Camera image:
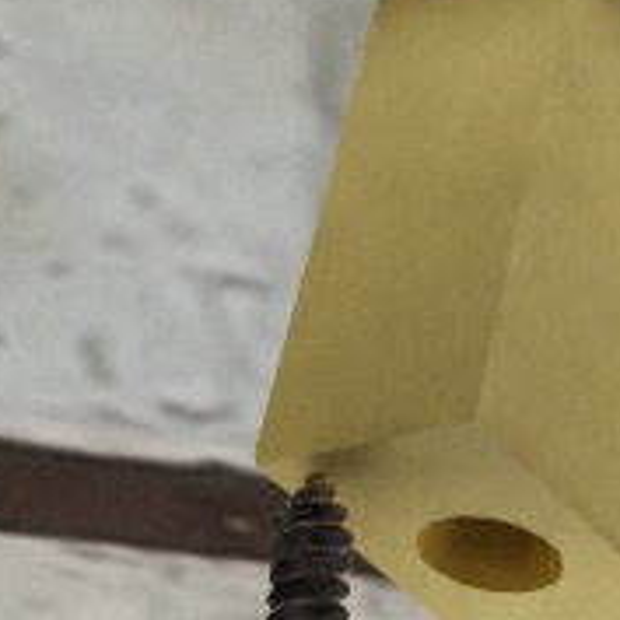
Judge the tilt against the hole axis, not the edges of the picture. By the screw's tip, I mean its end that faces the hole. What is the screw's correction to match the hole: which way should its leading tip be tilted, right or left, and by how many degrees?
Right, 9.3 degrees
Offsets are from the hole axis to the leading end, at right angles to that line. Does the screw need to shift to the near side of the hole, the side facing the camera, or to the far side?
far
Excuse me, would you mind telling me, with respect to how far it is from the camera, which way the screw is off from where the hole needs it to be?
Too near the camera
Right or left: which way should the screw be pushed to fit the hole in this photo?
It should be pushed to the right.
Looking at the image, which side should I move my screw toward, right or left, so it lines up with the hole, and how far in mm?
Right, 10.1 mm
